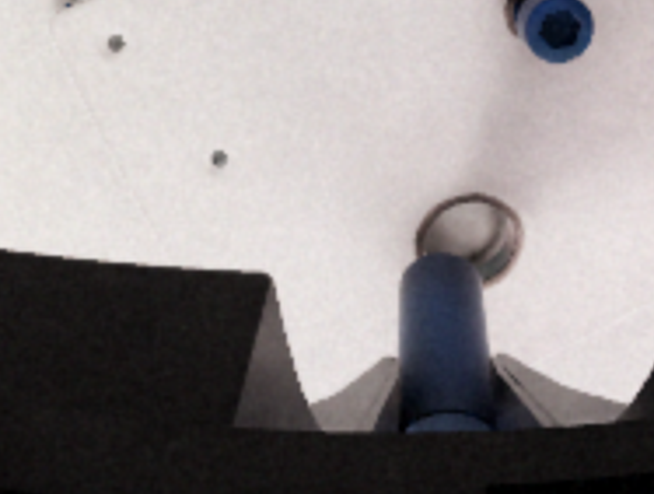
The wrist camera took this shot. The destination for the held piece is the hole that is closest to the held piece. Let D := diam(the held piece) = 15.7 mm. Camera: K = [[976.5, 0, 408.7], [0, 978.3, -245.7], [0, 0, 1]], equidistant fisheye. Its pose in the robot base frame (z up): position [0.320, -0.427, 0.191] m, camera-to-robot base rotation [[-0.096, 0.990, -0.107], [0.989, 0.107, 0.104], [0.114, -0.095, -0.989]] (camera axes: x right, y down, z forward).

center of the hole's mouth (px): [470, 244]
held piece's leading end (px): [440, 285]
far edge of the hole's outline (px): [485, 281]
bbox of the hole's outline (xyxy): [424, 202, 515, 284]
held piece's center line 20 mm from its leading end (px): [443, 343]
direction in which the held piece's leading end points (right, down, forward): [0.01, -0.01, 1.00]
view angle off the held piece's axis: 32°
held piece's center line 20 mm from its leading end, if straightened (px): [457, 333]
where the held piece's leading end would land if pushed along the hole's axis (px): [433, 265]
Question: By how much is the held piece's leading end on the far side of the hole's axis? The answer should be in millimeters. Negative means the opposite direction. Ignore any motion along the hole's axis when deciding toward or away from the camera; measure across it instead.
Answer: 1.6
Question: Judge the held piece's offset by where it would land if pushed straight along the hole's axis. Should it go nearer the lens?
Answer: Yes
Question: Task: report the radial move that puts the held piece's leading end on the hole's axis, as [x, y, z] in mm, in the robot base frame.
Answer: [-5.1, 6.9, 0.0]
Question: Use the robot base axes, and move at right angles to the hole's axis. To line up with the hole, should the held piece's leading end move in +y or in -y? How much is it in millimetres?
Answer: 6.9 mm +y
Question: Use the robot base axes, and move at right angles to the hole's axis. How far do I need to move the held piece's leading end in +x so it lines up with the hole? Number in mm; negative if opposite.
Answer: -5.1
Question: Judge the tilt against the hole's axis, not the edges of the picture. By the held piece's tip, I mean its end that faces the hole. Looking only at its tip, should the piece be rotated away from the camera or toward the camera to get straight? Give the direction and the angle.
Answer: Away from the camera, 3°
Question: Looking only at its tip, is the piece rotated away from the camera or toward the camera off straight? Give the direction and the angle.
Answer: Toward the camera, 3°
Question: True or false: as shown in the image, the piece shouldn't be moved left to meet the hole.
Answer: True
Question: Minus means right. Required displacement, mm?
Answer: -8.5 mm
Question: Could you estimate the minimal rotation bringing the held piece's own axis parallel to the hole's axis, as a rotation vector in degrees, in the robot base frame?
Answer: [-6, -7, 0]
